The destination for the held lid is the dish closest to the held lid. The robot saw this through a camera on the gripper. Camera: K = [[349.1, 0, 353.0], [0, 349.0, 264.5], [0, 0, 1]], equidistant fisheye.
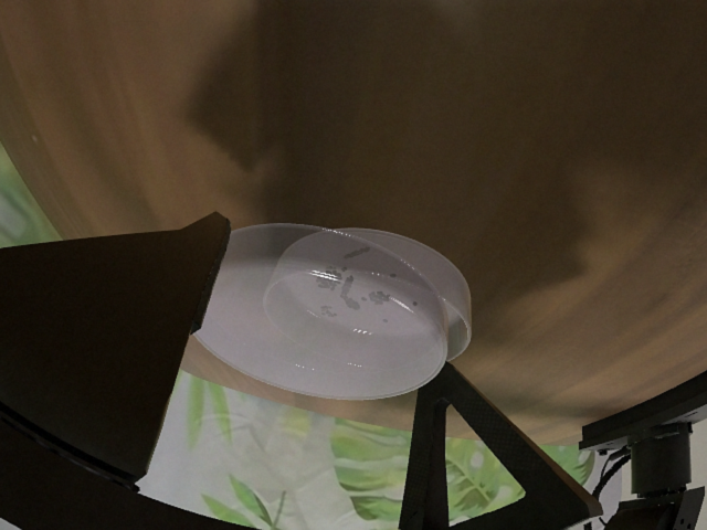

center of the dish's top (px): (363, 332)
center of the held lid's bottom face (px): (315, 319)
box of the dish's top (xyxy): [264, 268, 471, 370]
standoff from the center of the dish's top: 9.7 mm
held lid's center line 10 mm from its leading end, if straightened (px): (307, 345)
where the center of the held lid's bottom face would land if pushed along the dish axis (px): (321, 296)

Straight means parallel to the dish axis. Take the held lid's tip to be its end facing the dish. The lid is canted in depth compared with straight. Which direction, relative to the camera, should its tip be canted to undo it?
Toward the camera

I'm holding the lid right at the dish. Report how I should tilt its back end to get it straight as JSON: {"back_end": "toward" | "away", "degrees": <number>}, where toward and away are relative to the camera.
{"back_end": "away", "degrees": 5}

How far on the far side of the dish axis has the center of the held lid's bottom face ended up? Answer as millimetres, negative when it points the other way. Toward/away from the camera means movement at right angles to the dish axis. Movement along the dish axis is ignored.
-21.2

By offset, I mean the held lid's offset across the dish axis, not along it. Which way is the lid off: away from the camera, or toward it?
toward

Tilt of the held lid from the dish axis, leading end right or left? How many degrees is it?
left, 3 deg

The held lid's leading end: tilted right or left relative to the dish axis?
left
